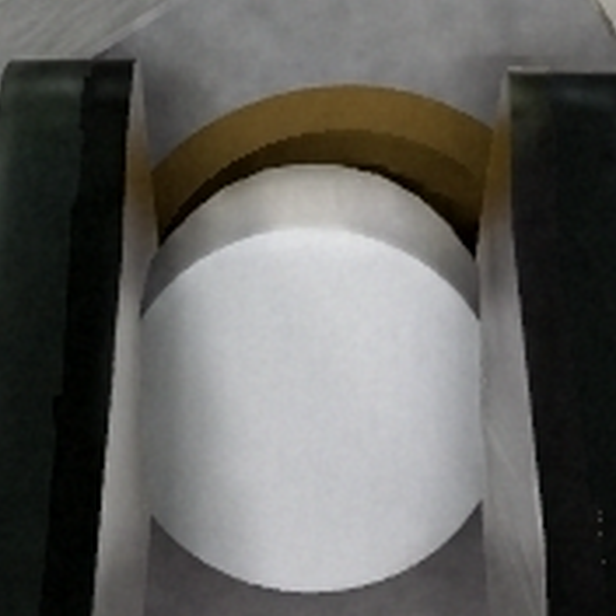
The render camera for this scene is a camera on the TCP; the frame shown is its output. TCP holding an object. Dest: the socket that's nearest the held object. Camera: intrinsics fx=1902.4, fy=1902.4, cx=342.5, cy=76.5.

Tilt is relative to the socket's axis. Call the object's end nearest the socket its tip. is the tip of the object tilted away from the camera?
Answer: yes

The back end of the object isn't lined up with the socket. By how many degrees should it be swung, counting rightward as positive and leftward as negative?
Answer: +5°

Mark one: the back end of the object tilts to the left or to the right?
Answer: left

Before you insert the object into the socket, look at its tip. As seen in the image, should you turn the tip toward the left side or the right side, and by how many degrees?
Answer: The left side, 5 degrees

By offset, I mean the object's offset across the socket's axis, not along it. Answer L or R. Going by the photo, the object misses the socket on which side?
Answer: L

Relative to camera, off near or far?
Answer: Near
